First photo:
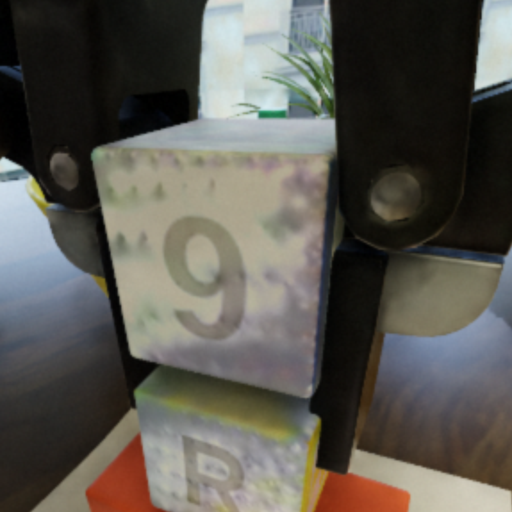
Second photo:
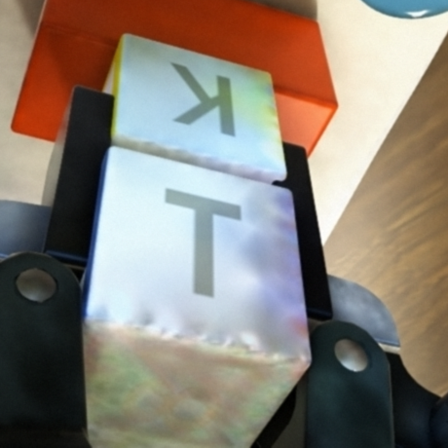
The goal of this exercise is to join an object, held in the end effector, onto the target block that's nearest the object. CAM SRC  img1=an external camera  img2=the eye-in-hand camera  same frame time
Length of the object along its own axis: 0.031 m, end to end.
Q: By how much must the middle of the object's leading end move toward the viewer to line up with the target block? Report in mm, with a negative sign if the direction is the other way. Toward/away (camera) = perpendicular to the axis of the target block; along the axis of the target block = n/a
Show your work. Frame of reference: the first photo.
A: The first photo: leading end at [251, 331], target block at [251, 362]
The second photo: leading end at [173, 228], target block at [174, 215]
Let g be the gap along the axis, d the offset away from the first photo's camera, and s the offset to the right in the first photo
s ≈ 0.0 mm
In the first photo it looks 5.3 mm out along the axis: 0.82 g + 0.57 d = 5.3
In the second photo it looks 2.0 mm out along the axis: 0.73 g - 0.68 d - 0.06 s = 2.0
Solving: g = 4.9 mm, d = 2.3 mm
=> +2.3
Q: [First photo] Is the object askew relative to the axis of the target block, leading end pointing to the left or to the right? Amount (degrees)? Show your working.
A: Leading end at [251, 331]
30 mm back along its center line: [249, 137]
If it were straight, that would be at [252, 137]
The difference has a component of 3.9 px to the left
At about 7.52 px/mm, that's 3.9 / 7.52 = 0.5 mm
Its rear end leans asin(0.5 / 30) = 1° that way, so its leading end points to the right
=> 1° right
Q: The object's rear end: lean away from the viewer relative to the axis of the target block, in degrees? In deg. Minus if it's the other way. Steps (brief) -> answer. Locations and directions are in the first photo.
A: Leading end at [251, 331]
30 mm back along its center line: [249, 137]
If it were straight, that would be at [252, 137]
The difference has a component of 0.0 px away from the viewer
At about 1.15 px/mm, that's 0.0 / 1.15 = 0.0 mm
Its rear end leans asin(0.0 / 30) = 0° that way
=> 0
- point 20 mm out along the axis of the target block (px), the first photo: [252, 250]
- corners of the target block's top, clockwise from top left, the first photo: [129, 389], [212, 310], [356, 339], [309, 443]
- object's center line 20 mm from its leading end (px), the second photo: [169, 333]
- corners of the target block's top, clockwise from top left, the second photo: [113, 131], [290, 175], [226, 287], [67, 252]
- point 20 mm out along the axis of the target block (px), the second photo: [173, 315]
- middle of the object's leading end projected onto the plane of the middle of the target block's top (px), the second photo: [173, 206]
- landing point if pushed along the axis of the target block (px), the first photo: [251, 355]
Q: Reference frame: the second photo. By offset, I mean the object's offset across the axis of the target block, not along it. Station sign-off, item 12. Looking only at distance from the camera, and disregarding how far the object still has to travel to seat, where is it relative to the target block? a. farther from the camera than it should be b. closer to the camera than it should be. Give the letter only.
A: b
